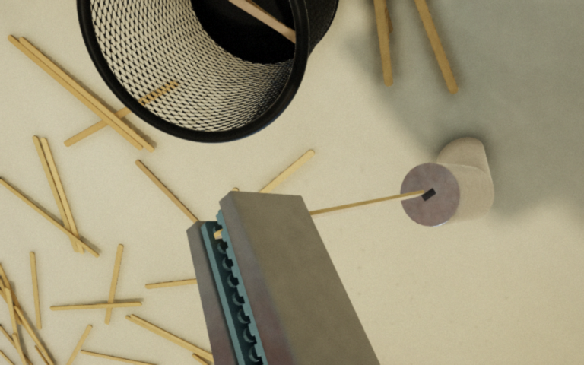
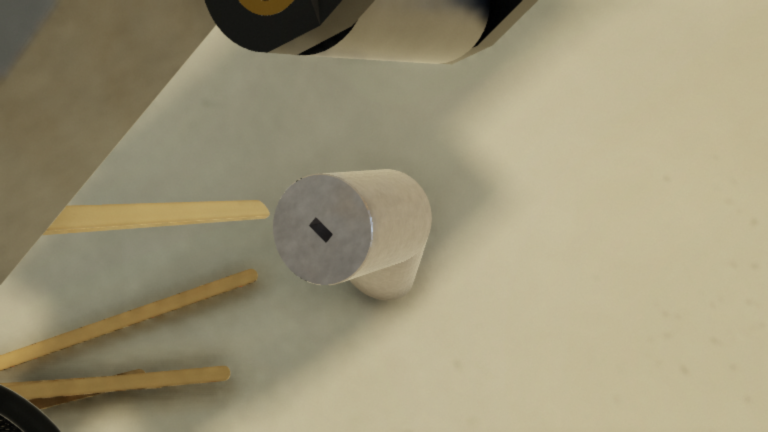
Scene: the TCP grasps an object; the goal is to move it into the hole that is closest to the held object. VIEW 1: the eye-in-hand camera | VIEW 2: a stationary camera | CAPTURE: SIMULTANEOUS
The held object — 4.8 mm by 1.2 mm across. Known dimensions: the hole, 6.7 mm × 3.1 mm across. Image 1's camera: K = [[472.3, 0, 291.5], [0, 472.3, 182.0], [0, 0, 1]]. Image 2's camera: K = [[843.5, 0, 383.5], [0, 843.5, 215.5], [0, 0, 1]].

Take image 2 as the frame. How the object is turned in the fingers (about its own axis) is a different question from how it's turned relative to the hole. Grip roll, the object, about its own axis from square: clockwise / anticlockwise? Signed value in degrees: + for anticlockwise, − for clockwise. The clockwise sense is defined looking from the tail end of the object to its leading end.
-4

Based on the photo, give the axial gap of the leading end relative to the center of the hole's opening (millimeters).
23.1 mm

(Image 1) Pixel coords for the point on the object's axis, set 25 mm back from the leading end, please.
[392, 199]

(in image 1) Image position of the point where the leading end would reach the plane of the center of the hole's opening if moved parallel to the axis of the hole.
[444, 192]

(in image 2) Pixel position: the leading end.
[265, 209]

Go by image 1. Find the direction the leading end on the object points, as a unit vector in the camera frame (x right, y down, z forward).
[0.63, -0.07, 0.77]

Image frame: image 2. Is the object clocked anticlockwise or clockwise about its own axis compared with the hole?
Clockwise

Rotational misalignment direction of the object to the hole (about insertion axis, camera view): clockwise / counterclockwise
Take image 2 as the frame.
clockwise

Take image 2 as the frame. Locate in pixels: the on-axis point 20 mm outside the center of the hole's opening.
[282, 237]

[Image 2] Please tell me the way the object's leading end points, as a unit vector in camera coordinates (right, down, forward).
[0.33, -0.03, 0.94]

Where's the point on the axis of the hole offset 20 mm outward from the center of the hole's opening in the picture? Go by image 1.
[407, 195]

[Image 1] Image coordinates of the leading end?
[420, 193]

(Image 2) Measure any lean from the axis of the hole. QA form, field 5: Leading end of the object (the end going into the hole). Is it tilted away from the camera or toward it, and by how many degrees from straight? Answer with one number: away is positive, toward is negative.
4°

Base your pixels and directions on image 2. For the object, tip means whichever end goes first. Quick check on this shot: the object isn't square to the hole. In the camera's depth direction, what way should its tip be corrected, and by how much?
Toward the camera, 4°

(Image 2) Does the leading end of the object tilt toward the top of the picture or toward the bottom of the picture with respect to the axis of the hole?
Down

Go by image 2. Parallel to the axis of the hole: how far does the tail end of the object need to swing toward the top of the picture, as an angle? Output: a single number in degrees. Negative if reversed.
-2

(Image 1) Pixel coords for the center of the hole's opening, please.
[428, 194]

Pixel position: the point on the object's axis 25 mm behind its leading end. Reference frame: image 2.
[209, 211]

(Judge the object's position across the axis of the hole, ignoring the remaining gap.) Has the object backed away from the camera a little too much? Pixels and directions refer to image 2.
Yes

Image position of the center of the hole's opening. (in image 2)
[320, 229]

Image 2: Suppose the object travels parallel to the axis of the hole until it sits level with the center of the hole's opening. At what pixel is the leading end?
[311, 202]

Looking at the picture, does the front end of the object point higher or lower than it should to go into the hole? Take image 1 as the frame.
higher

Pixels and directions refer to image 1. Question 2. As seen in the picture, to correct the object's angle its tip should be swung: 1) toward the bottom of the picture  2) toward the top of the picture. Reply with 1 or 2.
1
